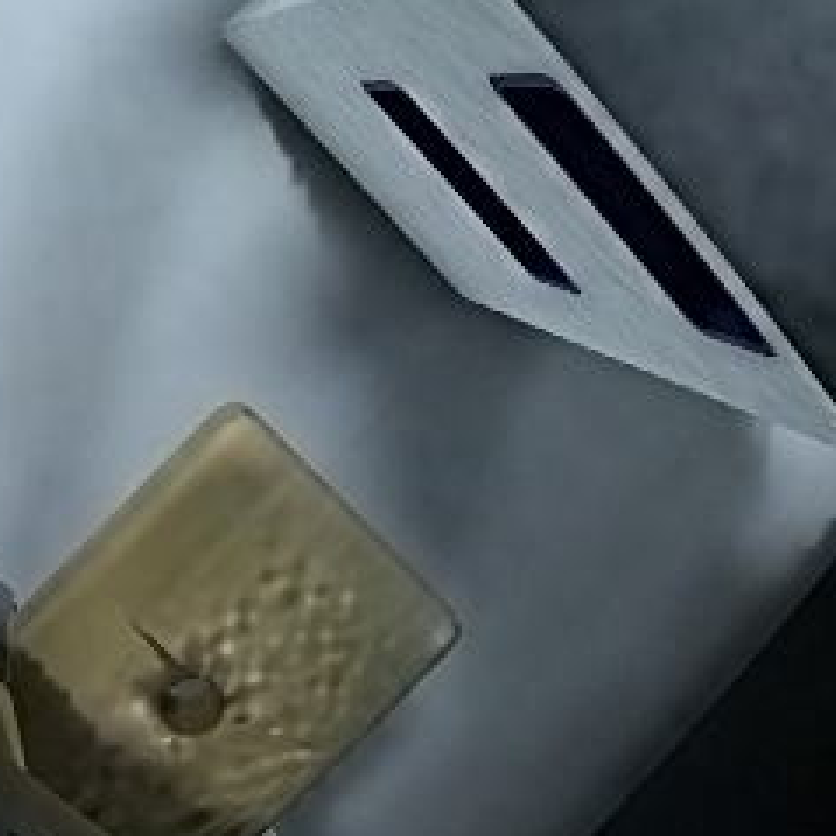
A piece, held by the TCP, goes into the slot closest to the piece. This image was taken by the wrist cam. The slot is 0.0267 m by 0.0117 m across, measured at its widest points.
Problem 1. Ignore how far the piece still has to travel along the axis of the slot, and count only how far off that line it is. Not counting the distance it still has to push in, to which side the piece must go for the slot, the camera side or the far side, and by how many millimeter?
To the camera side, 4.9 mm.
